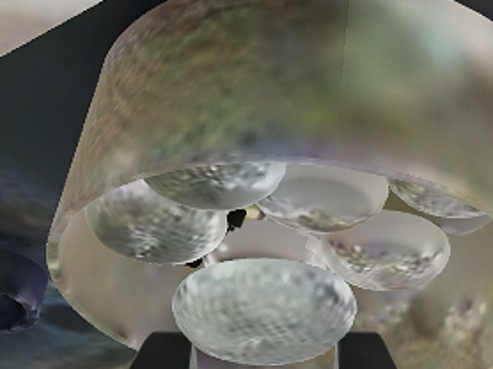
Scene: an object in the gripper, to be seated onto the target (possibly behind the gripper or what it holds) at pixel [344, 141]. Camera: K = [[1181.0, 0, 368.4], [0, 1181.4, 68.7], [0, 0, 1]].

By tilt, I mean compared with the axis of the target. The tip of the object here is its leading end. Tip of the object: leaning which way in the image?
Left
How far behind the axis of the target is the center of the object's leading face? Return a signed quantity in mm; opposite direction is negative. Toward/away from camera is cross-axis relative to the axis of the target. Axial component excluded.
-5
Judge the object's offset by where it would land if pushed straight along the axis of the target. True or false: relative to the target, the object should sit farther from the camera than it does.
True
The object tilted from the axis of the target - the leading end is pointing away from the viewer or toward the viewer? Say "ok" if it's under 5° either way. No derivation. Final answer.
ok
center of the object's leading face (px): (265, 298)
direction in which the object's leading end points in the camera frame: [-0.02, -0.81, 0.59]
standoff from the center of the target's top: 20 mm
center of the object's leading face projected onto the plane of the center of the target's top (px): (289, 109)
